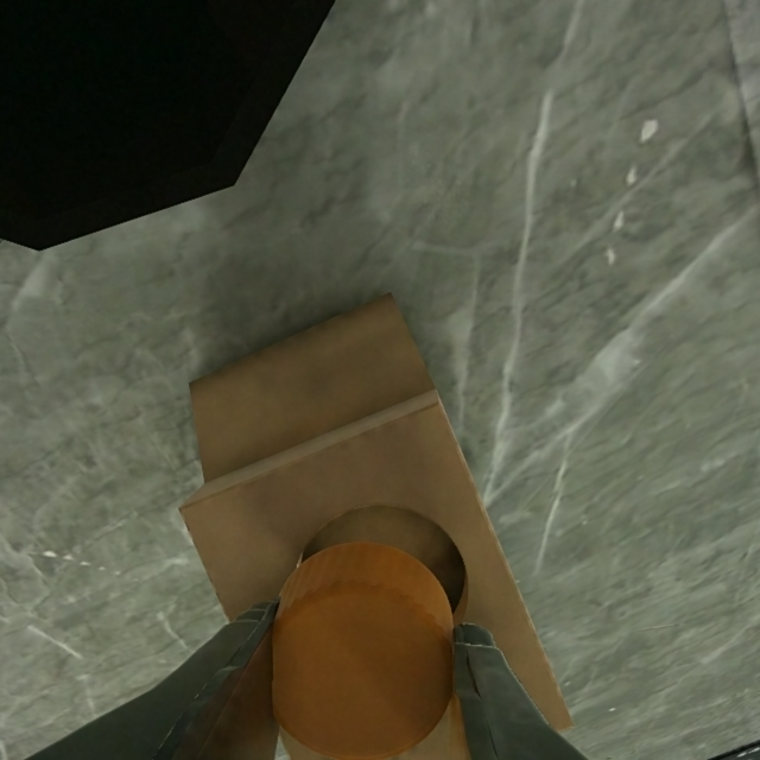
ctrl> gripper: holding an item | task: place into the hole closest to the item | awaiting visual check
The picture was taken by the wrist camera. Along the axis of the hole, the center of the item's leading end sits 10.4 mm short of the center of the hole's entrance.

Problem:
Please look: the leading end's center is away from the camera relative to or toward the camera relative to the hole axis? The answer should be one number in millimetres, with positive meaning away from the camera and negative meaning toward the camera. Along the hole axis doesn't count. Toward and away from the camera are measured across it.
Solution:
2.9
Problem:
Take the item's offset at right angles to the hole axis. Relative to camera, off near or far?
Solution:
Far
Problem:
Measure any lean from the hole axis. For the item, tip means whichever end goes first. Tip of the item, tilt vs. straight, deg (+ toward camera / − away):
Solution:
5°
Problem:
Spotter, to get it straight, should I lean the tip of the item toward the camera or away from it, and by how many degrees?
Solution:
Away from the camera, 5°
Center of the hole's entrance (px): (381, 589)
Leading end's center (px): (363, 627)
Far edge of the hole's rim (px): (370, 672)
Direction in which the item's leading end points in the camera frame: [0.04, -0.18, 0.98]
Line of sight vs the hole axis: 19 degrees
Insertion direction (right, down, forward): [0.03, -0.10, 0.99]
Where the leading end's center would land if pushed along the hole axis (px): (366, 604)
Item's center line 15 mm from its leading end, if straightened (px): (357, 666)
